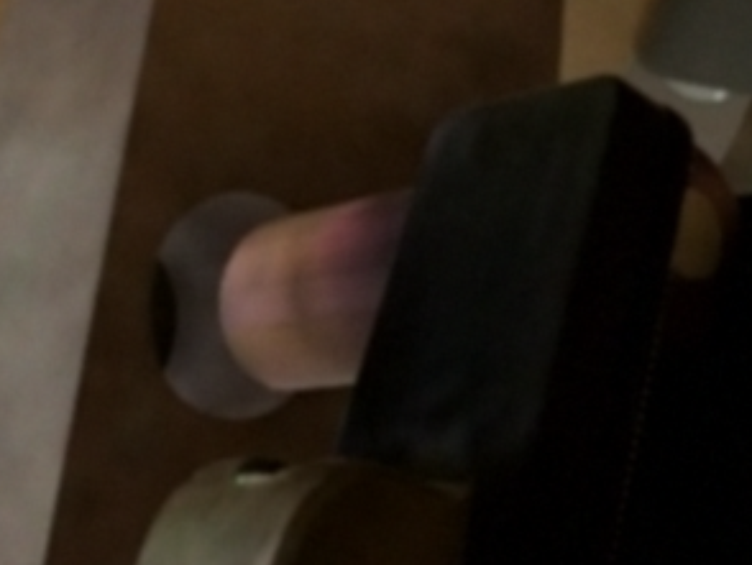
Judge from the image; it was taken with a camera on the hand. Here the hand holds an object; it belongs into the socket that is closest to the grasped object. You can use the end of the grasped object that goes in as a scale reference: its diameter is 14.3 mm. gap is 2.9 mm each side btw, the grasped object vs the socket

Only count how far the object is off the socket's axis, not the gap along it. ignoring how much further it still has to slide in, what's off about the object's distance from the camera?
it's too close

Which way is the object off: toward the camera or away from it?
Toward the camera, 2.2 mm.
